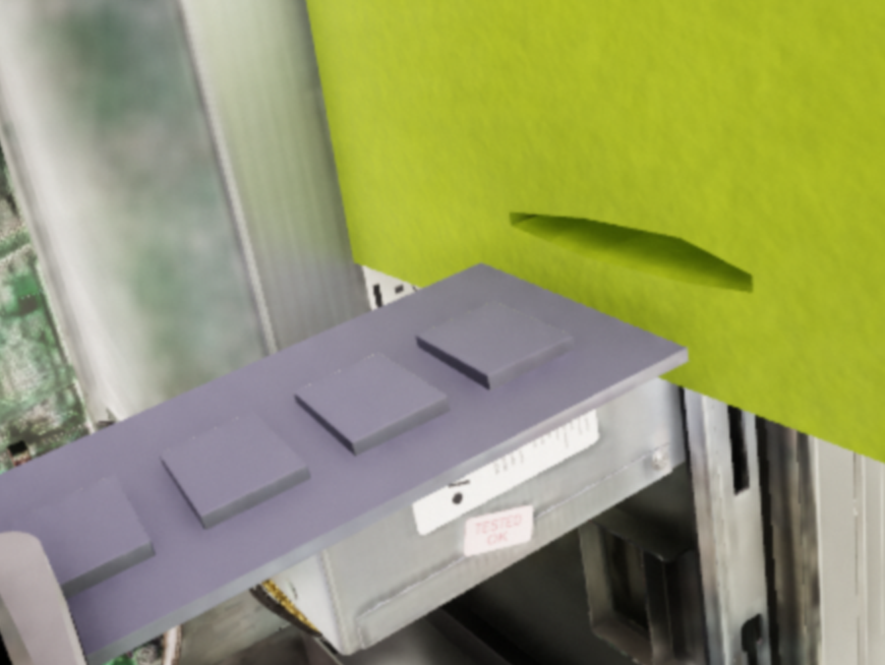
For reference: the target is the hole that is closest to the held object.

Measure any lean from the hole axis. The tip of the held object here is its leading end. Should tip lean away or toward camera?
away
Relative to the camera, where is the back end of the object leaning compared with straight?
Away from the camera
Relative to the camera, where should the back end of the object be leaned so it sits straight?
Toward the camera
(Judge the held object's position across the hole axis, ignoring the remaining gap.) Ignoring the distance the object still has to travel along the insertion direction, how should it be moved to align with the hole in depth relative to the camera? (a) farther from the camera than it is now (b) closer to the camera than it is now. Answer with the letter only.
b
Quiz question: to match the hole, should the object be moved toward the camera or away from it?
Toward it
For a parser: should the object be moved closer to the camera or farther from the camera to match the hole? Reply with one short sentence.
It should be moved closer to the camera.
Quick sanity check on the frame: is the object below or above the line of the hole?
Below
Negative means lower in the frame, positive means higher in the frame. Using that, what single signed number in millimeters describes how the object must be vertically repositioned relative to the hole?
+3.7 mm
